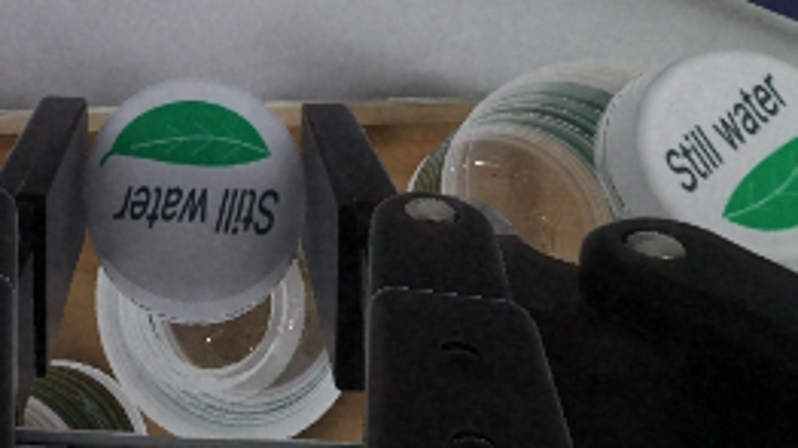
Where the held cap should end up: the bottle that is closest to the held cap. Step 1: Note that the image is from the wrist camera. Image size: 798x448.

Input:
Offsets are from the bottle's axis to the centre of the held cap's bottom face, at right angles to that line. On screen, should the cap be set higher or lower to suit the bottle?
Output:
lower
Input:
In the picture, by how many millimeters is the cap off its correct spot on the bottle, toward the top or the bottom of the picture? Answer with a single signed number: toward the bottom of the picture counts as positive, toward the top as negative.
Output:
-12.7 mm
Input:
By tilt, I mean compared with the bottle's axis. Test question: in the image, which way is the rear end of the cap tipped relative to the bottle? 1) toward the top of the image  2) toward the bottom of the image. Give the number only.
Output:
1
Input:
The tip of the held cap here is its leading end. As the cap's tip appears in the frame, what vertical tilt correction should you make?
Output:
Tip tilted up
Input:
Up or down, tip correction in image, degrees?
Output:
Up 9°
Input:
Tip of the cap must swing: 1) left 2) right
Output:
2
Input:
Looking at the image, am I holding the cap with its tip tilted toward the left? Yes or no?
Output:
Yes
